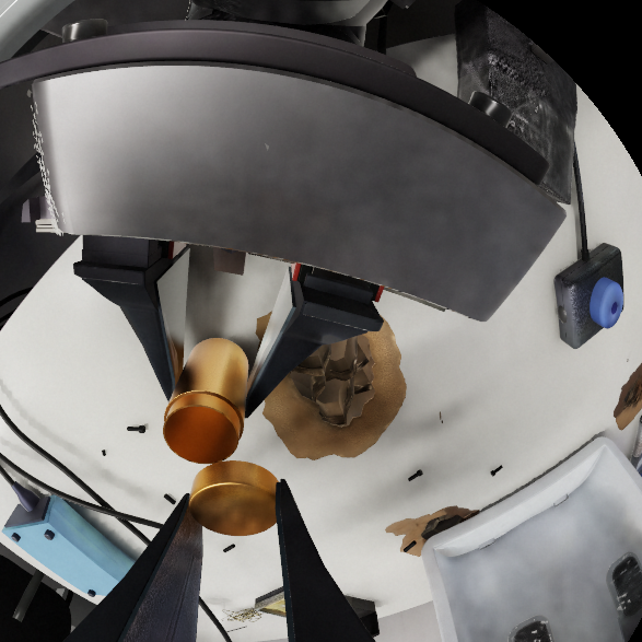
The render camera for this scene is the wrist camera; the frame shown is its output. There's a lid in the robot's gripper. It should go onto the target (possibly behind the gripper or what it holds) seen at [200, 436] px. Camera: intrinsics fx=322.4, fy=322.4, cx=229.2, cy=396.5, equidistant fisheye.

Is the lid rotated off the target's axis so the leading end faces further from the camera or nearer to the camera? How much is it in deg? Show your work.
If it were straight, the lid would be seen about 50° from end-on
It's seen about 51° from end-on
Its back end leans 51 - 50 = 1° further from the camera, so its leading end points nearer to the camera
=> nearer, 1 degree
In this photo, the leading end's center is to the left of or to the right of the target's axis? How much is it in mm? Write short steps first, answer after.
Leading end at (236,491), target at (200,436)
Gap along the axis ≈ 16.4 mm
Pushed straight on, it lands at (239,461)
Its miss has a component of 42.5 px to the right
Scale that way ≈ 2.49 px/mm
Offset = 42.5 / 2.49 = 17.1 mm
=> right, 17.1 mm
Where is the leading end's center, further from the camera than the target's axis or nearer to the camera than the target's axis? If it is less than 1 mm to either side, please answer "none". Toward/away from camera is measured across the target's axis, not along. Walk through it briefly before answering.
Leading end at (236,491), target at (200,436)
Gap along the axis ≈ 16.4 mm
Pushed straight on, it lands at (239,461)
Its miss has a component of 17.7 px further from the camera
Scale that way ≈ 1.82 px/mm
Offset = 17.7 / 1.82 = 9.7 mm
=> further
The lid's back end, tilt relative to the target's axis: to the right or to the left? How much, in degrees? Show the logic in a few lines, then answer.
Leading end at (236,491)
10 mm back along its center line: (234,512)
If it were straight, that would be at (234,512)
The difference has a component of 0.0 px to the left
At about 2.82 px/mm, that's 0.0 / 2.82 = 0.0 mm
Its back end leans asin(0.0 / 10) = 0° that way
=> 0 degrees
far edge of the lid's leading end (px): (230,515)
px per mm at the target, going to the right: 2.5
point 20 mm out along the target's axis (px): (191,473)
